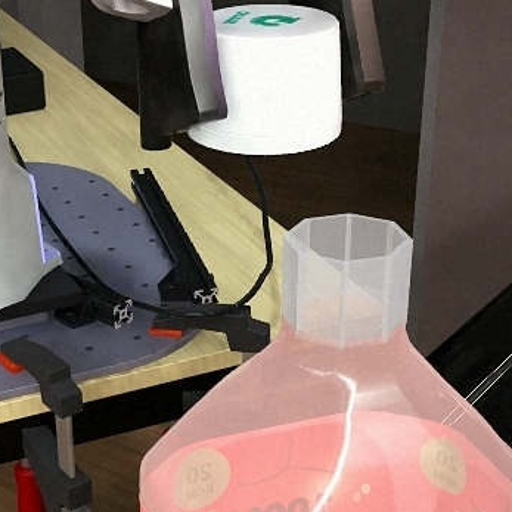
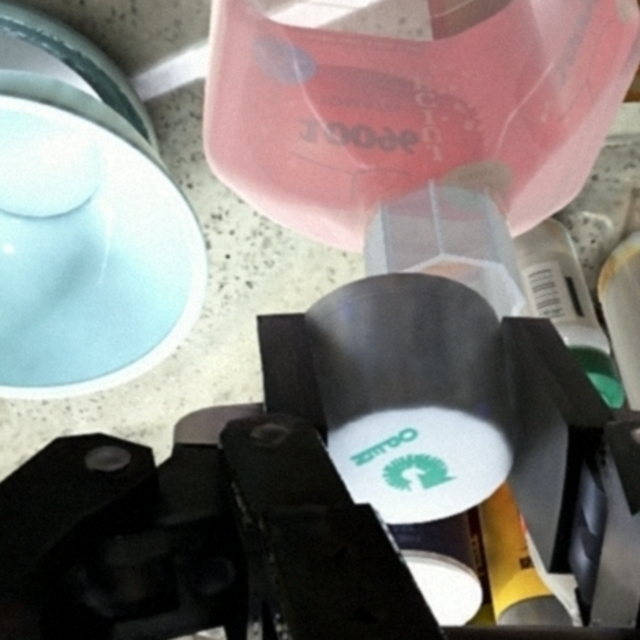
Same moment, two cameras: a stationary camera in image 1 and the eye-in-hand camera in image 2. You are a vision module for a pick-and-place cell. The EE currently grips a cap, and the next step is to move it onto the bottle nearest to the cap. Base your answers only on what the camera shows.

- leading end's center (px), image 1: (263, 129)
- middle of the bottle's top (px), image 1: (347, 237)
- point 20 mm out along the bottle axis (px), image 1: (351, 149)
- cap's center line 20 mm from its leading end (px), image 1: (266, 36)
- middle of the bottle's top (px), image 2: (446, 309)
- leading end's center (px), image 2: (393, 345)
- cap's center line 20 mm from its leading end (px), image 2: (407, 449)
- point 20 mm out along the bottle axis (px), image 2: (460, 395)
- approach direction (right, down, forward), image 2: [0.03, -0.72, 0.69]
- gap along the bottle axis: 22.5 mm
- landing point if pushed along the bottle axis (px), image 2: (383, 248)
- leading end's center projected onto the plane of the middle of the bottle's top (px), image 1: (261, 226)
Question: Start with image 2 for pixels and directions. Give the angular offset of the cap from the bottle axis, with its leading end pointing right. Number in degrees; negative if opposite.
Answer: -1
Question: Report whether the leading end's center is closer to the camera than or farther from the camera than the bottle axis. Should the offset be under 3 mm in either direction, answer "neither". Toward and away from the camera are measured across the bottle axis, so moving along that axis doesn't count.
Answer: closer
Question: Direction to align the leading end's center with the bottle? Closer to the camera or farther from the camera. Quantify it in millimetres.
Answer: farther, 16.9 mm
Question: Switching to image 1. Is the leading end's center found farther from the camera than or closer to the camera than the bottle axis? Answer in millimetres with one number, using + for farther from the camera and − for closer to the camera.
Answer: 5.7
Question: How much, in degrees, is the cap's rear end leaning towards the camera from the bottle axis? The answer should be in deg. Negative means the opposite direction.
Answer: 0
